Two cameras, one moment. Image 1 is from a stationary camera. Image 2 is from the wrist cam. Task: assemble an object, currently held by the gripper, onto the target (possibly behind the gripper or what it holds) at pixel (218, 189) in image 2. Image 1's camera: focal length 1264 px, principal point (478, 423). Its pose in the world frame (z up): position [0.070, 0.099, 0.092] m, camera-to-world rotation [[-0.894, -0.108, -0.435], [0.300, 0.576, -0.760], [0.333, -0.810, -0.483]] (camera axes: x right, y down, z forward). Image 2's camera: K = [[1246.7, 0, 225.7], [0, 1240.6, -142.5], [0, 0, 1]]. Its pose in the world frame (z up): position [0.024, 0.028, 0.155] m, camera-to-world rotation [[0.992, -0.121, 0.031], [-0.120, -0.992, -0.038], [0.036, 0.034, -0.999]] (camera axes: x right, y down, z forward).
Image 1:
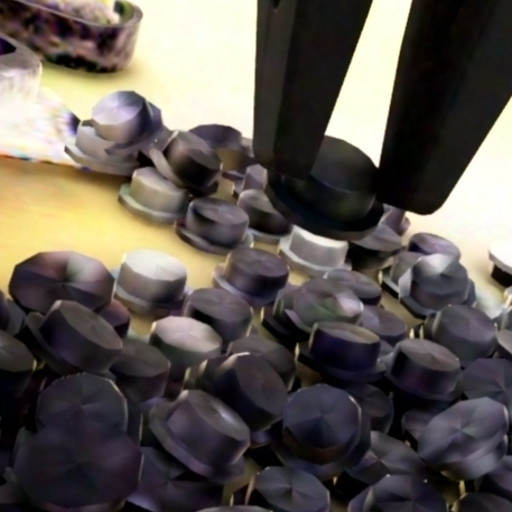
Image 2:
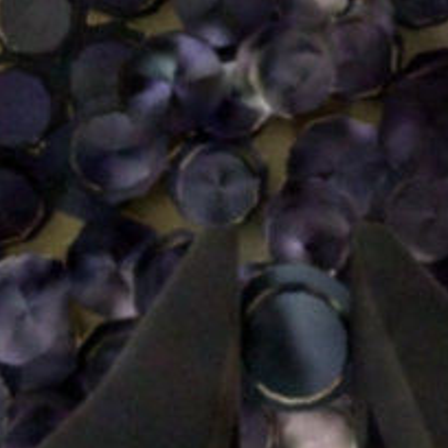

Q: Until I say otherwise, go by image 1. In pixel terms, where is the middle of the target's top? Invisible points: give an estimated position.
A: (292, 487)
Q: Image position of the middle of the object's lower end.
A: (322, 199)
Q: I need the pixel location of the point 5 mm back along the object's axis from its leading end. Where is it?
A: (338, 162)
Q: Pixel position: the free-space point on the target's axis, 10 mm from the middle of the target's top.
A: (315, 419)
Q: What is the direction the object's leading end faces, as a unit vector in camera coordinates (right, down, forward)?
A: [-0.41, 0.66, 0.63]
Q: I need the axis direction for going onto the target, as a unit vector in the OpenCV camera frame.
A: [-0.33, 0.81, 0.48]
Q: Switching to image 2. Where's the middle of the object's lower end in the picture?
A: (293, 334)
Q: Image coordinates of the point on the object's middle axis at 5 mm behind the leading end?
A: (296, 345)
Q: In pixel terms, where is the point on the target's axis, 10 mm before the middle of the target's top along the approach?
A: (221, 215)
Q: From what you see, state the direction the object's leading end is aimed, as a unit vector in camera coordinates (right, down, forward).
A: [0.01, 0.19, 0.98]
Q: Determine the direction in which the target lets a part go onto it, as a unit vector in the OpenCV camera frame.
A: [-0.04, -0.03, 1.00]
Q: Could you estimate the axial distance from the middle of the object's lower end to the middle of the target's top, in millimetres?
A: 35
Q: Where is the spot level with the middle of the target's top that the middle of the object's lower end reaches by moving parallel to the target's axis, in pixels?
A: (267, 214)
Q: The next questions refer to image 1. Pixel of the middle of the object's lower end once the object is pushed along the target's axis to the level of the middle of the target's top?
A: (241, 463)
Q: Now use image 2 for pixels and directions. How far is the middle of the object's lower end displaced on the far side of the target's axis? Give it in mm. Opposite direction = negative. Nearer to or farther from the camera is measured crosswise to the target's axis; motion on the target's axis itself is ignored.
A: 4
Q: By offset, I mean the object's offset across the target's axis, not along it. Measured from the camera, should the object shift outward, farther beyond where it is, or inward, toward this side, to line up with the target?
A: Inward
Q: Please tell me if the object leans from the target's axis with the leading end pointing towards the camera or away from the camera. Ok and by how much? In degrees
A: 13.2° away
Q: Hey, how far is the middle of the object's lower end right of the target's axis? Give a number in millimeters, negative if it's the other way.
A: 5
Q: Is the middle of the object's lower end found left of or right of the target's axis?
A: Right
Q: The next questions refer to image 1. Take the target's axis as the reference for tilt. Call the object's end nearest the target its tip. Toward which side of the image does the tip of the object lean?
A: Left
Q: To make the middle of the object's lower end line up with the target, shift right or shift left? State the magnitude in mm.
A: 7 mm right
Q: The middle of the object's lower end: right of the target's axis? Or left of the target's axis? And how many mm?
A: 7 mm left
